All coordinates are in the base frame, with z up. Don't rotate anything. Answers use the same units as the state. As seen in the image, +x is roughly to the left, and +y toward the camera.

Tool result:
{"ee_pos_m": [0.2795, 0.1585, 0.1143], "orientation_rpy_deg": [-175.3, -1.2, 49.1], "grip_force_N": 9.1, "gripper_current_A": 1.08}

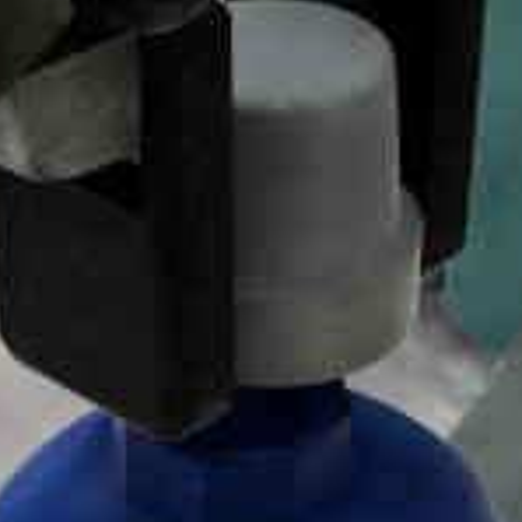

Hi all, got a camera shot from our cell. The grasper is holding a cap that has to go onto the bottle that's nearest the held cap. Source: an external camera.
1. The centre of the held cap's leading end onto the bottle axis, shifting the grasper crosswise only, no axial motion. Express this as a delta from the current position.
[0.0023, 0.0061, 0.0000]
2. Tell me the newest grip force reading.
9.1 N
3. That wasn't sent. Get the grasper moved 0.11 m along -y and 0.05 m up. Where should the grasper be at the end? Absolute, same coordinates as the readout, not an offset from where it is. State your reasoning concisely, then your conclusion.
Now at [0.2795, 0.1585, 0.1143]
Move by [0.0000, -0.1100, 0.0500]
x: 0.2795 + 0.0000 = 0.2795
y: 0.1585 - 0.1100 = 0.0485
z: 0.1143 + 0.0500 = 0.1643
Answer: [0.2795, 0.0485, 0.1643]
